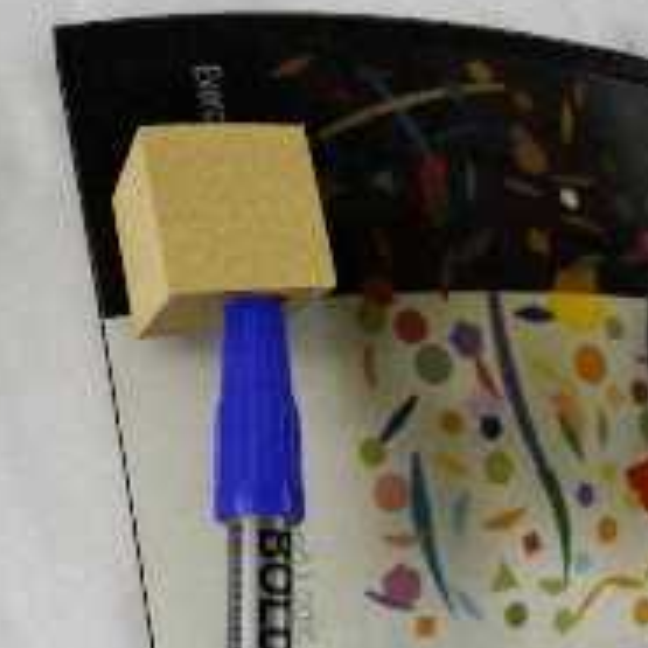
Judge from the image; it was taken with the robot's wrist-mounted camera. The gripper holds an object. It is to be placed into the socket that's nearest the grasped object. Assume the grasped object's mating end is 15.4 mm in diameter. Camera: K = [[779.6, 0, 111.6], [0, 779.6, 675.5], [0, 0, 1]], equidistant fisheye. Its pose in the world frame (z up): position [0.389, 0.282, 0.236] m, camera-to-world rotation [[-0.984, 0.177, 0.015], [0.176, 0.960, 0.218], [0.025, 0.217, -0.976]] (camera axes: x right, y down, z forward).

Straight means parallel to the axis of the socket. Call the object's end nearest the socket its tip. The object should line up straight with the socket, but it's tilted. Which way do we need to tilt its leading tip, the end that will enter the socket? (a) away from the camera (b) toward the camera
b

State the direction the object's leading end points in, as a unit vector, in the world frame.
[-0.19, -0.96, -0.19]

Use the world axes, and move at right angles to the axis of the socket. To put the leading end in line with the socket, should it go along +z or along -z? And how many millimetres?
Can't tell exactly from this view: somewhere between 12.0 mm -z and 1.0 mm -z. I'd look again from closer, or from another side.

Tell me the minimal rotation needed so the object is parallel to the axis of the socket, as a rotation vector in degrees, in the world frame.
[-11, 0, 9]

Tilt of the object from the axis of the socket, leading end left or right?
Right

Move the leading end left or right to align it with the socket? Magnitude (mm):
0.2 mm right

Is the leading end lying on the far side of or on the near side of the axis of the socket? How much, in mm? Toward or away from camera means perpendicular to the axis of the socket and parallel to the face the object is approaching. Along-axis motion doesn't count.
Unclear from this view: probably between 17.0 mm to the near side and 1.0 mm to the near side. I'd look again from closer, or from another side.

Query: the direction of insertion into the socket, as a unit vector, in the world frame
[-0.03, -1.00, 0.00]

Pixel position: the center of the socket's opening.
[254, 303]

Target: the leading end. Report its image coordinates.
[253, 306]

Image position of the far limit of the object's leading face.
[254, 318]

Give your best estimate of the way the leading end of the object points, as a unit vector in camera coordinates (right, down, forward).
[0.01, -1.00, -0.02]

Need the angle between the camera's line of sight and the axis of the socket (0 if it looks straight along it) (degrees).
77

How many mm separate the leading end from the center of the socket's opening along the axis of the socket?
1.6 mm

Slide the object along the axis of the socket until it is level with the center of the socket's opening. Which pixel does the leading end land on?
[252, 299]
